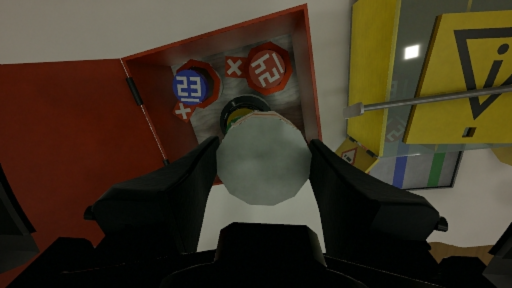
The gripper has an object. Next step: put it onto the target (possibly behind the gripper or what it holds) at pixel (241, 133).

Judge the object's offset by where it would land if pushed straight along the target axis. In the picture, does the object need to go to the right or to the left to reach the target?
It needs to go to the left.

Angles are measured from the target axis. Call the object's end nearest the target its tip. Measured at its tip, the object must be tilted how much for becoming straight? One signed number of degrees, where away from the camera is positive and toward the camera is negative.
-5.3°

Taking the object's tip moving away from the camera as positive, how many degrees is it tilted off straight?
5.3°
